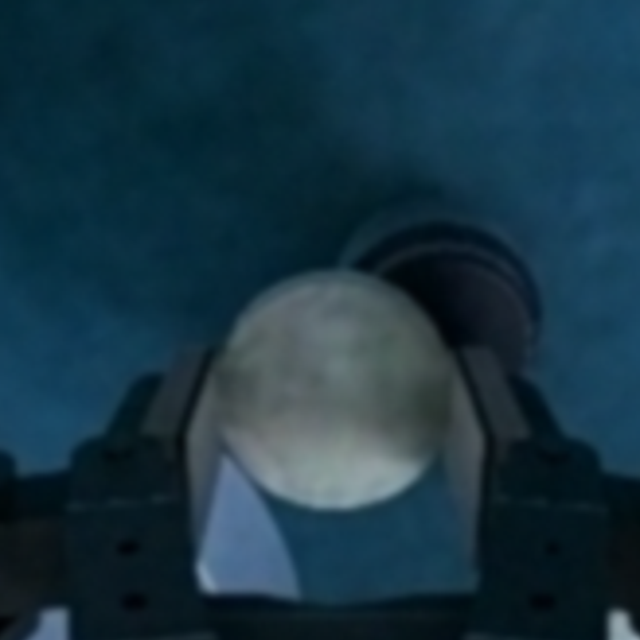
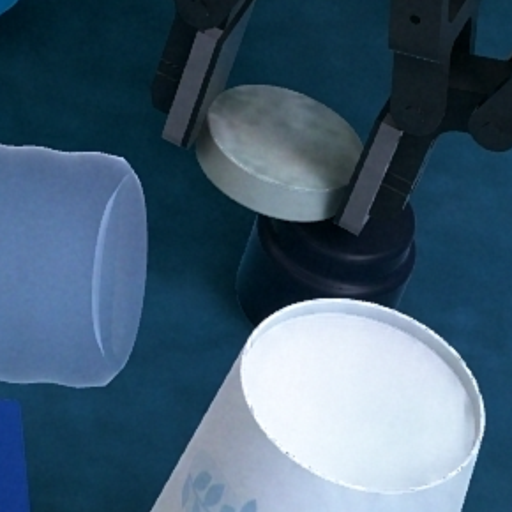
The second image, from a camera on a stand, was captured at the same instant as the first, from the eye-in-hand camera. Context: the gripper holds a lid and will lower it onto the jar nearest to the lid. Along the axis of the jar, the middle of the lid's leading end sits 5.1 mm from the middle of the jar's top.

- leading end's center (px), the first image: (334,382)
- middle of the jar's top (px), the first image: (444,345)
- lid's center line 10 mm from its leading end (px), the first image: (334,398)
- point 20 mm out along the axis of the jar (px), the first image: (457,392)
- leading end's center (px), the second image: (273,168)
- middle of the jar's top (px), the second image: (348,206)
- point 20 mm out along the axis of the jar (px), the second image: (371,149)
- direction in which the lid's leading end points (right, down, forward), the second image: [-0.32, 0.75, 0.58]
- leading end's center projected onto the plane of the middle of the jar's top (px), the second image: (268,183)
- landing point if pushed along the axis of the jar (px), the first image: (334,370)

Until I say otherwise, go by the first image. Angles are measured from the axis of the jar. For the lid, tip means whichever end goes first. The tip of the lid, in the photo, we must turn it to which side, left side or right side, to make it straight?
right

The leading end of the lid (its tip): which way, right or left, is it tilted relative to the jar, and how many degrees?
Left, 1.8°

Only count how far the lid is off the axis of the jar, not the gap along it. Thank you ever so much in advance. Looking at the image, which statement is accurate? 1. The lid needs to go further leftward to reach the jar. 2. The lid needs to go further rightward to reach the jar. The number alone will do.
2

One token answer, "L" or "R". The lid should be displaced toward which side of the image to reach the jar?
R

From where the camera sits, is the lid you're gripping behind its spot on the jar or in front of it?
Behind

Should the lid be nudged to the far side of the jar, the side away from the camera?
No

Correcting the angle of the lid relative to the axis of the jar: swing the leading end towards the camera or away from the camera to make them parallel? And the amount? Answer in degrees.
towards, 8.3 degrees

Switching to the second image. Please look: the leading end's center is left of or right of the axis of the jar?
left

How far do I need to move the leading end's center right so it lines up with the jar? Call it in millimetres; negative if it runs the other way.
20.1
